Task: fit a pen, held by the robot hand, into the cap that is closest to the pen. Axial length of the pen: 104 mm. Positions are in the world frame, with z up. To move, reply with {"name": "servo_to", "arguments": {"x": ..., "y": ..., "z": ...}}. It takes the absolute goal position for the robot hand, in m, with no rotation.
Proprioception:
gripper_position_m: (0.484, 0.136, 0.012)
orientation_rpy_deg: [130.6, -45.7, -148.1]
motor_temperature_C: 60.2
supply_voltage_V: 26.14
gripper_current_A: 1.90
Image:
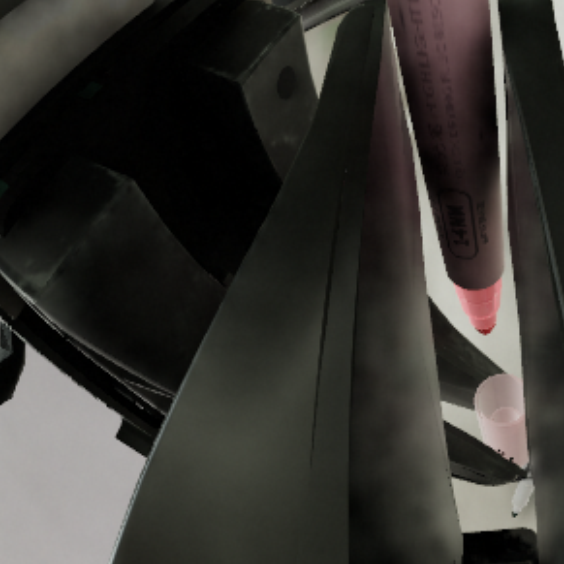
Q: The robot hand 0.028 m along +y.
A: {"name": "servo_to", "arguments": {"x": 0.484, "y": 0.164, "z": 0.012}}

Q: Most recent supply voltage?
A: 26.14 V
